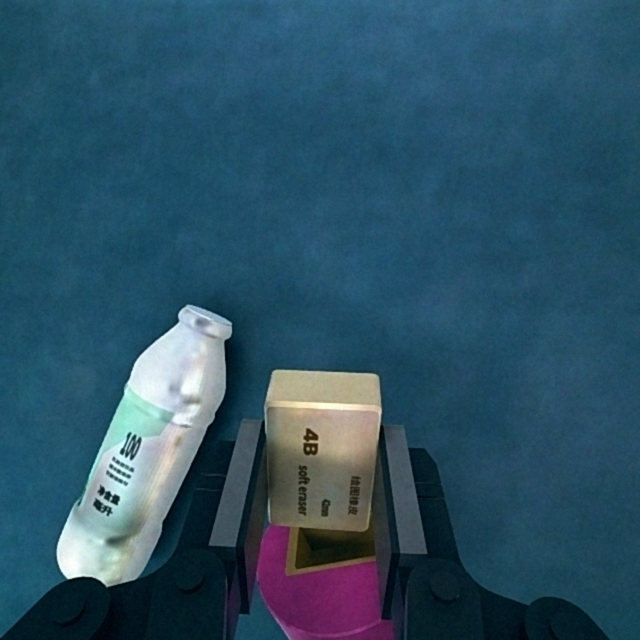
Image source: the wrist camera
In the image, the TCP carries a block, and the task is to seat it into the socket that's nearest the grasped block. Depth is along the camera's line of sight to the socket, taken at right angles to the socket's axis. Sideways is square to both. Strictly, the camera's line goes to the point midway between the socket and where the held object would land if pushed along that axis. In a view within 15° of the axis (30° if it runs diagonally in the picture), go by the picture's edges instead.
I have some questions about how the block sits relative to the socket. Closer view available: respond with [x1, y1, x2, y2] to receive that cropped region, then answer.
[190, 280, 510, 600]
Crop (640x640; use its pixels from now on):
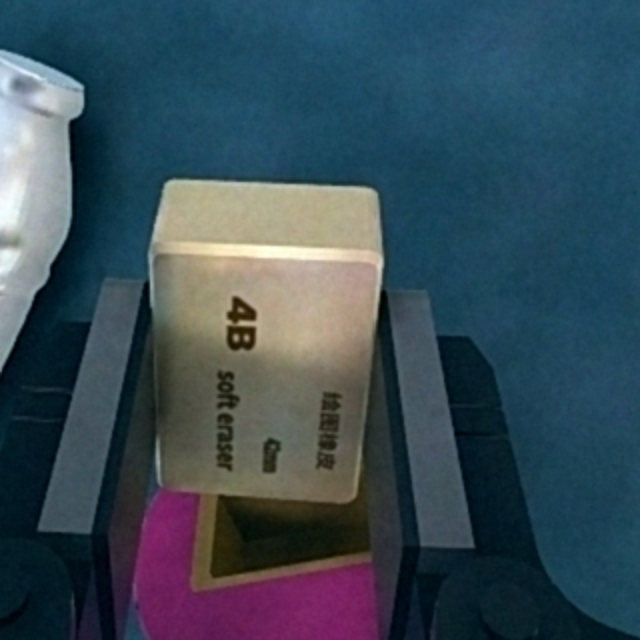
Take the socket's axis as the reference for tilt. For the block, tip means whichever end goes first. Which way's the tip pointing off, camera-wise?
Away from the camera.
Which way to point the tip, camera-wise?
Toward the camera.
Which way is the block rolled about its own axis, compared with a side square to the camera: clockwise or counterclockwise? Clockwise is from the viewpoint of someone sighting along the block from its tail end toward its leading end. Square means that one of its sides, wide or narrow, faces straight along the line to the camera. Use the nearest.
clockwise
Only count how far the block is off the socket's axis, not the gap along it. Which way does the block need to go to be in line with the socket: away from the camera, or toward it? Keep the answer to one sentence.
It needs to go away from the camera.
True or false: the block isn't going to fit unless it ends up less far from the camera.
False
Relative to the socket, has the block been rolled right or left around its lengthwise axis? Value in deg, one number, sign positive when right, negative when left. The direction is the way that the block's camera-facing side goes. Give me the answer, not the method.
0
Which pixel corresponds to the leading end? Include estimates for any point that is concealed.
(259, 462)
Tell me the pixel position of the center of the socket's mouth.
(302, 518)
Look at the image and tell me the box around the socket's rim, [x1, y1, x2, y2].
[209, 459, 397, 579]
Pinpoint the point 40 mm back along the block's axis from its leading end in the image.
(263, 239)
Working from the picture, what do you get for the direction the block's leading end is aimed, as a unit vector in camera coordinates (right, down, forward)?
[-0.01, 0.86, 0.51]
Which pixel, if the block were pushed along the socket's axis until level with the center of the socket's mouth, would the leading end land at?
(302, 545)
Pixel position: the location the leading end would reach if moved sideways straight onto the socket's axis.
(260, 436)
